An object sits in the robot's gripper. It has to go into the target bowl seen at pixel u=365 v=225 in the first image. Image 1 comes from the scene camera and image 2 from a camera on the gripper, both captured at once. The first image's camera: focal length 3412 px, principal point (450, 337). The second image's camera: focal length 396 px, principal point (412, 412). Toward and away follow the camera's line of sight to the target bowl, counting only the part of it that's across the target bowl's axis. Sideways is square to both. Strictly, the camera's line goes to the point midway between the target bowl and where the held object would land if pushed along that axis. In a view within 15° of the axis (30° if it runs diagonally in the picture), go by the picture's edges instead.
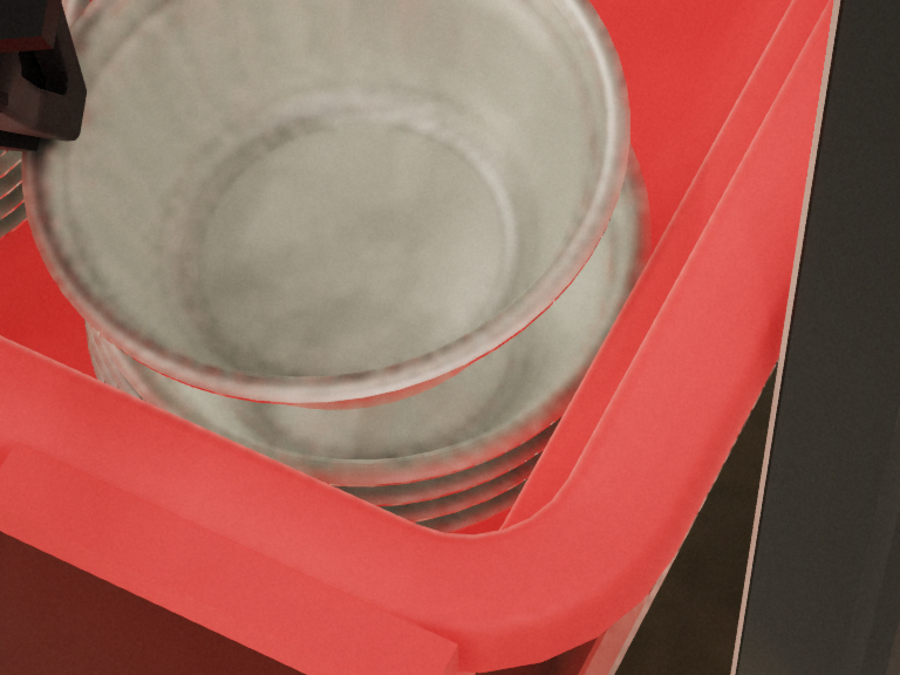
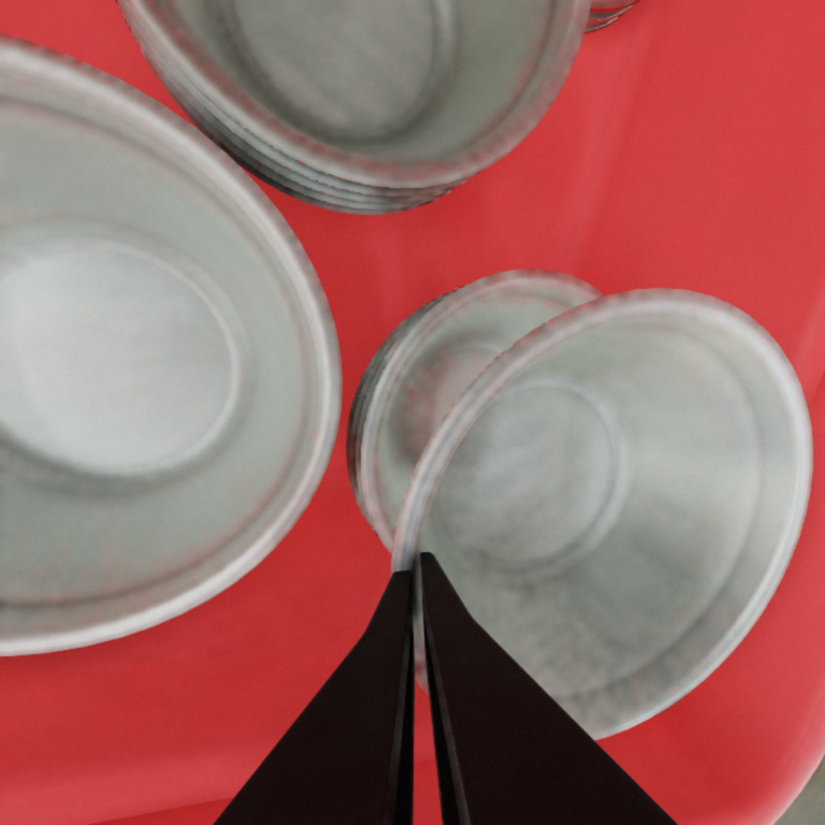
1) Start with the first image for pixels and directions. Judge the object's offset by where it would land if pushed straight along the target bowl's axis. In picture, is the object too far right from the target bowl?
No
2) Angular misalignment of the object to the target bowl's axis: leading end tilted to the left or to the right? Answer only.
right
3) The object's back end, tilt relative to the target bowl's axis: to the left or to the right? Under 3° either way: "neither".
left
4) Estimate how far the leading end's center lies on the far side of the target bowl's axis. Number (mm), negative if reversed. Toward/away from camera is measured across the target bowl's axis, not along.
-11.5
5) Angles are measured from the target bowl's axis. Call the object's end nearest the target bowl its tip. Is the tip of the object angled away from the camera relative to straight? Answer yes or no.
no
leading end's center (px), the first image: (350, 253)
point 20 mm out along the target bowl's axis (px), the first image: (362, 185)
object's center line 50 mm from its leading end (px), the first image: (326, 144)
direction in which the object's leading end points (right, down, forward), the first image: [0.09, 0.51, 0.86]
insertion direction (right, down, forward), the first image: [0.01, 0.48, 0.87]
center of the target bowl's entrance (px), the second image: (527, 445)
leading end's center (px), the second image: (531, 477)
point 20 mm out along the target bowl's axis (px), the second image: (558, 461)
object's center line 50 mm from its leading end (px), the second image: (619, 536)
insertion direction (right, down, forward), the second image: [-0.35, -0.22, 0.91]
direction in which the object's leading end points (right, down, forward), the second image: [-0.26, -0.22, 0.94]
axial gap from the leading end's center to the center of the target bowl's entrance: 6.0 mm
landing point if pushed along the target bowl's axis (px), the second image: (523, 472)
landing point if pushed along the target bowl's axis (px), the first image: (351, 265)
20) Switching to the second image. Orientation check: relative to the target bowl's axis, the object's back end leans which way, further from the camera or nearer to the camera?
nearer
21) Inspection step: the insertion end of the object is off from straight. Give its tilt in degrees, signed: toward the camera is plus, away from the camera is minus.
-5°
